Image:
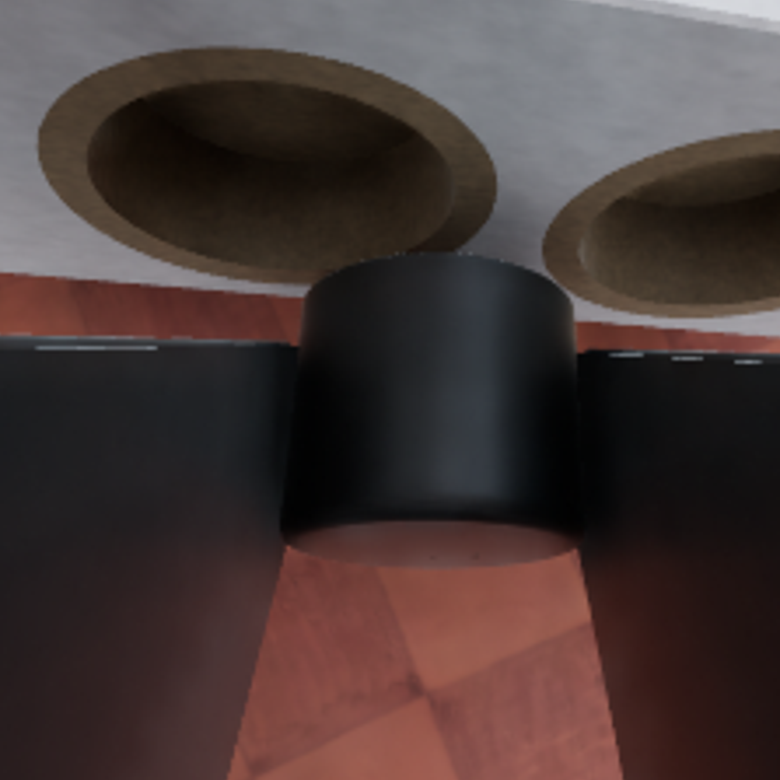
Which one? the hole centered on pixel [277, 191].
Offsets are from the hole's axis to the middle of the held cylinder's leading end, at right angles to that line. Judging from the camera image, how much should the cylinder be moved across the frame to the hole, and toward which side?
17 mm toward the left

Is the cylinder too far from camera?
Yes
